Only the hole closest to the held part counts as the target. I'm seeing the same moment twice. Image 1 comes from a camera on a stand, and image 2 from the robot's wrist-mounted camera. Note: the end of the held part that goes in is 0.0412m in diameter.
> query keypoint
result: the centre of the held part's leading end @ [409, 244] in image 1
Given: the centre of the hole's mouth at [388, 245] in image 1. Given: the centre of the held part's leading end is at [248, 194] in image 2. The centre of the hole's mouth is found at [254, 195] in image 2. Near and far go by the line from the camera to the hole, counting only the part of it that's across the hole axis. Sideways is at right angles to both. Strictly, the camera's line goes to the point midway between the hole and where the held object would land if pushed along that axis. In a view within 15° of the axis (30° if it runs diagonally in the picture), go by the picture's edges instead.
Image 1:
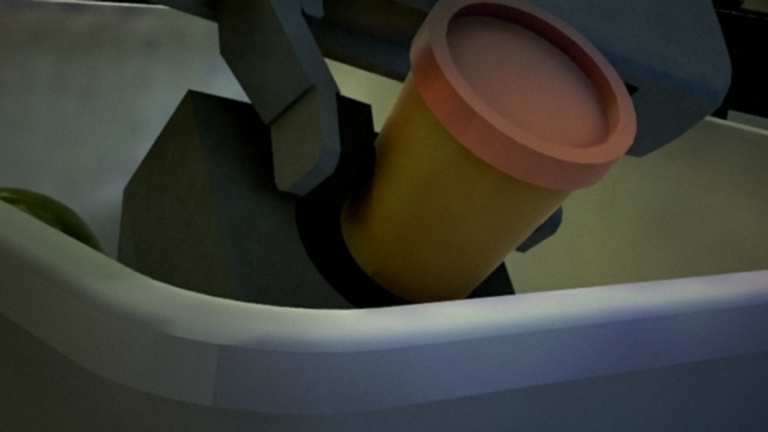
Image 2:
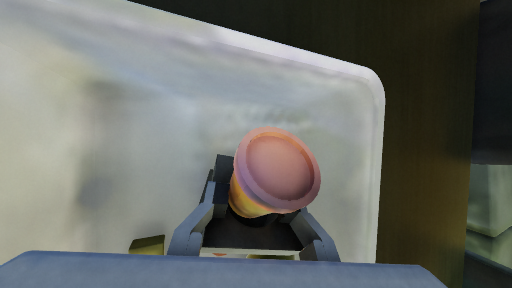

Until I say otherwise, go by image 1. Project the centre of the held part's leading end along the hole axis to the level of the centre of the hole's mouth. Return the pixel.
[406, 247]
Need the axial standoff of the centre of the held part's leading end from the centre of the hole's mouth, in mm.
1.3 mm
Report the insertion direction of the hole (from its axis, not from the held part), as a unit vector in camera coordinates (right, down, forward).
[-0.51, 0.61, 0.61]
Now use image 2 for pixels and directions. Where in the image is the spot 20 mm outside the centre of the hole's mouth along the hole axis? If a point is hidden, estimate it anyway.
[263, 185]
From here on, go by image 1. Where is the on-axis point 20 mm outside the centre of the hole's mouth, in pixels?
[435, 189]
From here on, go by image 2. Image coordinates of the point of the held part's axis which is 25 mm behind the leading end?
[260, 182]
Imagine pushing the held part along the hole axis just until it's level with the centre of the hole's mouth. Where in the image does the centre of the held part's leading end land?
[248, 195]
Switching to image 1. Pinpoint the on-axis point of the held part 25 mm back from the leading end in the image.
[463, 171]
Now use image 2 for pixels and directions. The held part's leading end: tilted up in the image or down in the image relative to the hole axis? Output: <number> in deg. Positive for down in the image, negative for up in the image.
-1
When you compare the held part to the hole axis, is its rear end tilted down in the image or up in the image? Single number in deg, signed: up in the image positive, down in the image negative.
-1
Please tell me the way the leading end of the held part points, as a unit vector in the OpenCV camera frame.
[-0.35, 0.55, 0.76]
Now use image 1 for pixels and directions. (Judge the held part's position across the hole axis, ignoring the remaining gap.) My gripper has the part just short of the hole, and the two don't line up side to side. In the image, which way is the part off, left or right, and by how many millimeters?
Right, 3.5 mm
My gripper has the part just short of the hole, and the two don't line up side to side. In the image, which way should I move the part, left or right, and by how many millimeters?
Left, 3.5 mm
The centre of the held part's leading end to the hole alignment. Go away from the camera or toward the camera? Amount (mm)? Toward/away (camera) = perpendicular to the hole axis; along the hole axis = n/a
Toward, 3.8 mm
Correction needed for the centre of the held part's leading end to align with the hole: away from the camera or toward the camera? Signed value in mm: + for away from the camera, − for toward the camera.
-3.8
